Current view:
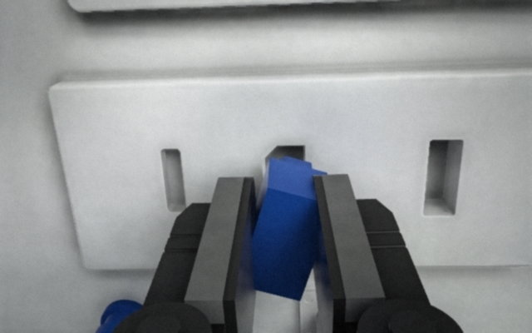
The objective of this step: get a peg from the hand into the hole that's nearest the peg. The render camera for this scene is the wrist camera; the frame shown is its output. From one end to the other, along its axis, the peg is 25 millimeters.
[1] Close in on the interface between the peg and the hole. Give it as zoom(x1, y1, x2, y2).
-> zoom(170, 110, 340, 280)
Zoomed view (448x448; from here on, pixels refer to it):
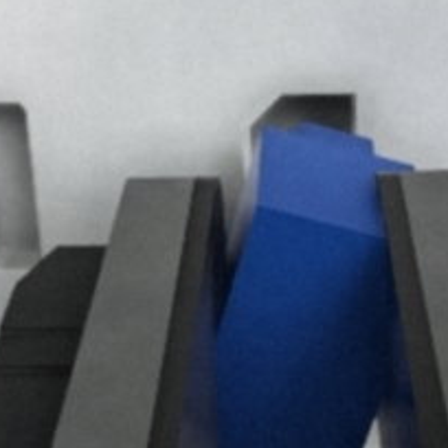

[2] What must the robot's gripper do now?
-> It's lined up and straight, so push it straight in.

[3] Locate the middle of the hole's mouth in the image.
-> (300, 192)

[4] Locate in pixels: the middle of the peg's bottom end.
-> (300, 212)

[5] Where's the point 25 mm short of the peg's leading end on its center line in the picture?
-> (301, 358)

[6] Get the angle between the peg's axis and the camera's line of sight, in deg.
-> 24 degrees

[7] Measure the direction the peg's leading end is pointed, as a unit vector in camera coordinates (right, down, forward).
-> [0.03, -0.36, 0.93]

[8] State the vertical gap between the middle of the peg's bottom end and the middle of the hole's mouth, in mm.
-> 4.8 mm

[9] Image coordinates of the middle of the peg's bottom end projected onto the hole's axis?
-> (299, 214)

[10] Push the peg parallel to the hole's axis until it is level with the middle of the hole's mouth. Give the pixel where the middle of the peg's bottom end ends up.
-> (301, 190)
